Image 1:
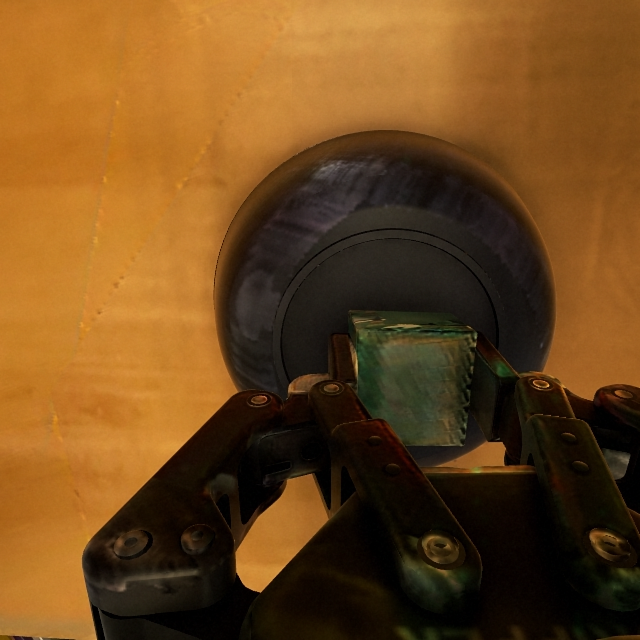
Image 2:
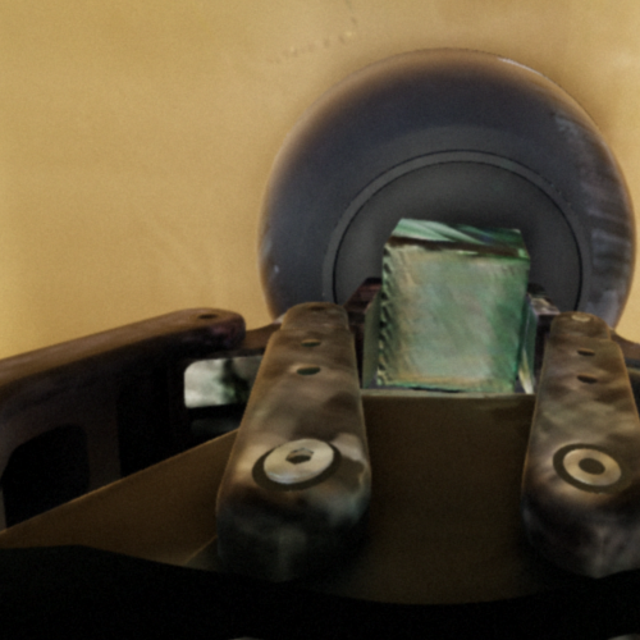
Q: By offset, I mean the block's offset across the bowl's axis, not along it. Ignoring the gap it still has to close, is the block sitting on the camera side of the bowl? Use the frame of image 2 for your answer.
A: Yes
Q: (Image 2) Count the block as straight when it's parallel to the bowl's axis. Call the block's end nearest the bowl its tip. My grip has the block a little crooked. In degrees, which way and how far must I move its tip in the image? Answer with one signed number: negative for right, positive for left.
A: 5°
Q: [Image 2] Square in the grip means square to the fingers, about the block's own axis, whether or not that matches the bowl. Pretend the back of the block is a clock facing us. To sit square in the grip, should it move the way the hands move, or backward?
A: It should move backward, 2°.
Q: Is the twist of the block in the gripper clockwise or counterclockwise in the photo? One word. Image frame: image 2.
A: clockwise
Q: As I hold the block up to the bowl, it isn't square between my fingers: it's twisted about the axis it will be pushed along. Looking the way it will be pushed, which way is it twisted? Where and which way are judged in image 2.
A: Clockwise
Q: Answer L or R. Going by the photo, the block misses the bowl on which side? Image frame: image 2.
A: L
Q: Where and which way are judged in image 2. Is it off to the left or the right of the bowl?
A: left
